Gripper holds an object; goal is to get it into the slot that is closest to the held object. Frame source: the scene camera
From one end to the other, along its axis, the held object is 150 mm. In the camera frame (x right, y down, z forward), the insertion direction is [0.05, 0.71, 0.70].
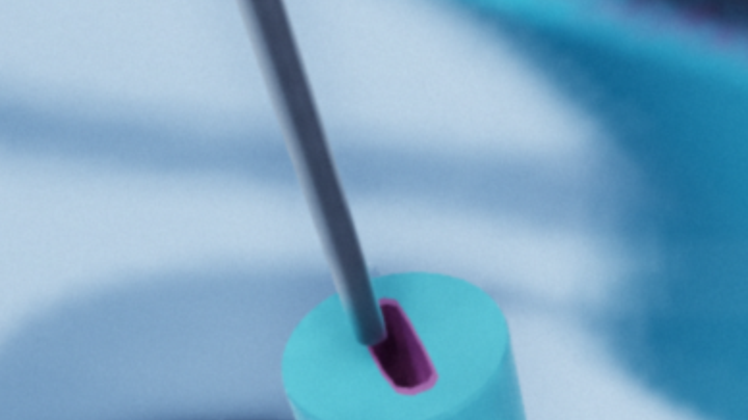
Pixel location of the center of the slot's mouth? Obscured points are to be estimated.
[395, 345]

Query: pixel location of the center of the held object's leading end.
[368, 331]

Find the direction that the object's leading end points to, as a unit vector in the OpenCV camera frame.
[0.07, 0.71, 0.70]

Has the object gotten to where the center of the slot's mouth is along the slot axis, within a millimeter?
Yes

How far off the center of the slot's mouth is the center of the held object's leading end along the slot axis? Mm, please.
0.7 mm

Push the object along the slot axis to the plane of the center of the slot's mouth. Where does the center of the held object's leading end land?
[370, 337]

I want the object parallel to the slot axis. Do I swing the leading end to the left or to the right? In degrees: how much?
Left, 1.3°

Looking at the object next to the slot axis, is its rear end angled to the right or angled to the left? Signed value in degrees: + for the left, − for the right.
1.3

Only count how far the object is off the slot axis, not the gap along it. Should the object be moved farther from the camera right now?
No

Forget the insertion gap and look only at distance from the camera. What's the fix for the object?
Move it toward the camera.

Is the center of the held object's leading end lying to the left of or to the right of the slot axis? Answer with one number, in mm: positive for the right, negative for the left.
-1.9

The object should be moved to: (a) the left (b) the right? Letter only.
b

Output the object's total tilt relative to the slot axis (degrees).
1.4°
